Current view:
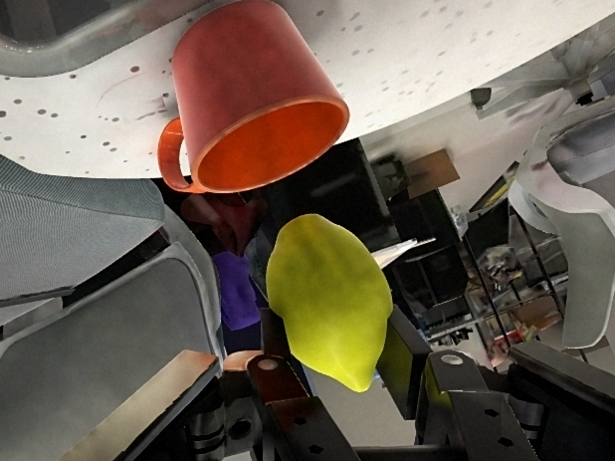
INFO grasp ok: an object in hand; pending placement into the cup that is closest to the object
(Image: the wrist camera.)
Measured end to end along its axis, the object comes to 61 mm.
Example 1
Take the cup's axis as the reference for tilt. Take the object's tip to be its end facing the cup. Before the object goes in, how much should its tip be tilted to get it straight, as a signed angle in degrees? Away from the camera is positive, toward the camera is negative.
+4.0°

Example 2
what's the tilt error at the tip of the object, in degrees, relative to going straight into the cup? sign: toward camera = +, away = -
+4.0°

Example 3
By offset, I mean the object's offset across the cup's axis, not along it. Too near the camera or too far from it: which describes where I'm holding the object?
Too near the camera.
